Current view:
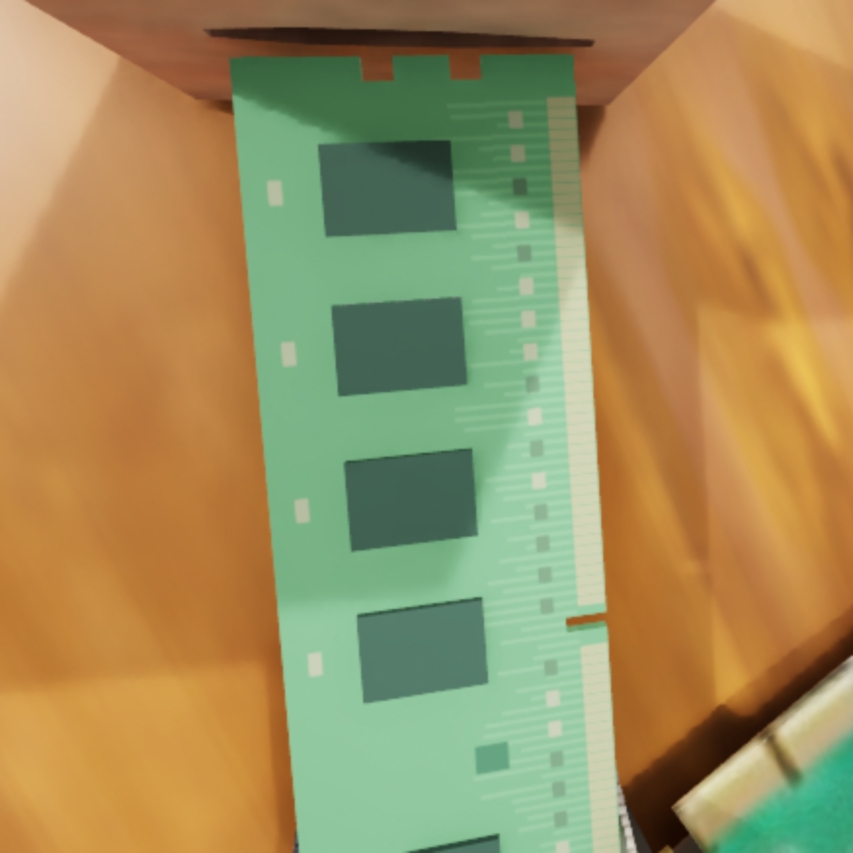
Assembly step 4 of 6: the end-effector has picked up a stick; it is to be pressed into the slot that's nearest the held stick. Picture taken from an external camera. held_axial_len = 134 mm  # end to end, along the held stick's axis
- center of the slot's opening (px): (409, 39)

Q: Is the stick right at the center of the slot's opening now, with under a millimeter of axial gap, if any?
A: yes

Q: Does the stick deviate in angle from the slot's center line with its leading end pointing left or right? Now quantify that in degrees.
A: left, 1 deg
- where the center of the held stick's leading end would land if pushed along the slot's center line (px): (408, 44)
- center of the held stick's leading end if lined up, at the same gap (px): (409, 50)
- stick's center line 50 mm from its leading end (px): (440, 591)
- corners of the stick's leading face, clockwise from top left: (228, 53), (573, 53), (571, 56), (232, 56)
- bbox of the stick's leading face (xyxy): [228, 53, 573, 56]
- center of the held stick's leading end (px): (408, 55)

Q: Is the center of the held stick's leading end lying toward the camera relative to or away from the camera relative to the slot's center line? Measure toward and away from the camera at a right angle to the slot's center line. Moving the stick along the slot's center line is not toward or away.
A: away

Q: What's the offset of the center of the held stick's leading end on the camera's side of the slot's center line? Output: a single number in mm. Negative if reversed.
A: -2
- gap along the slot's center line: 1 mm

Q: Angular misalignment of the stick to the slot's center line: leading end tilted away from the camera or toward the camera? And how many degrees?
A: 0 deg
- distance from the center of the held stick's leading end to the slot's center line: 2 mm
